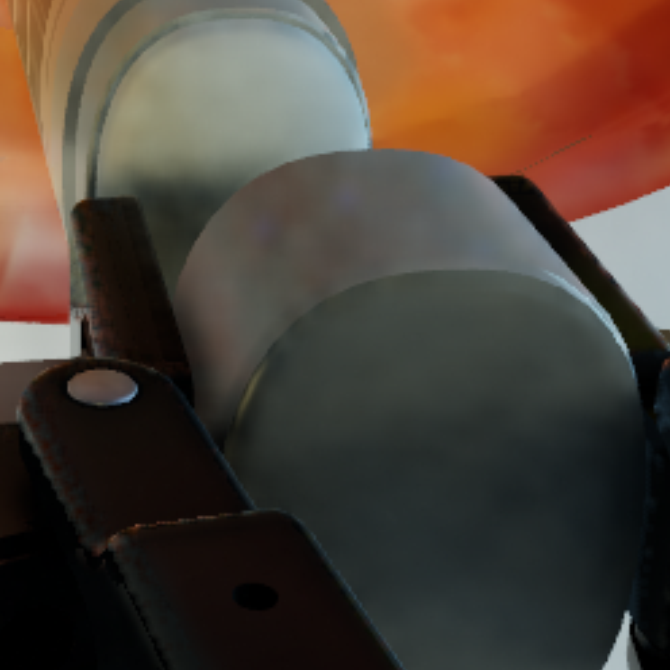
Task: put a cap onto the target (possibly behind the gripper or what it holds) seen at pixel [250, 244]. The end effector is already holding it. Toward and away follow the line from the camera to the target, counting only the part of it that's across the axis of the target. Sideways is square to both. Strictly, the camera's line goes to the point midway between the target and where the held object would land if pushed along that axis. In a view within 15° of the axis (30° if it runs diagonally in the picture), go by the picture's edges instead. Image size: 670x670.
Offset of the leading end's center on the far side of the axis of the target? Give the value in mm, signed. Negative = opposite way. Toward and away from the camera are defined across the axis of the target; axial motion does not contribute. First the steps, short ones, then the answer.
Leading end at (352, 394), target at (250, 244)
Gap along the axis ≈ 25.1 mm
Pushed straight on, it lands at (283, 259)
Its miss has a component of 27.9 px away from the camera
Scale that way ≈ 9.31 px/mm
Offset = 27.9 / 9.31 = 3.0 mm
So: 3.0
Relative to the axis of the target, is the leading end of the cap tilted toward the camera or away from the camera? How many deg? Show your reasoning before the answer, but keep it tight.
Leading end at (352, 394)
20 mm back along its center line: (424, 534)
If it were straight, that would be at (426, 537)
The difference has a component of 3.4 px toward the camera
At about 11.54 px/mm, that's 3.4 / 11.54 = 0.3 mm
Its back end leans asin(0.3 / 20) = 1° that way, so its leading end points away from the camera
So: away, 1°
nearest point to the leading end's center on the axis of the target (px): (314, 377)
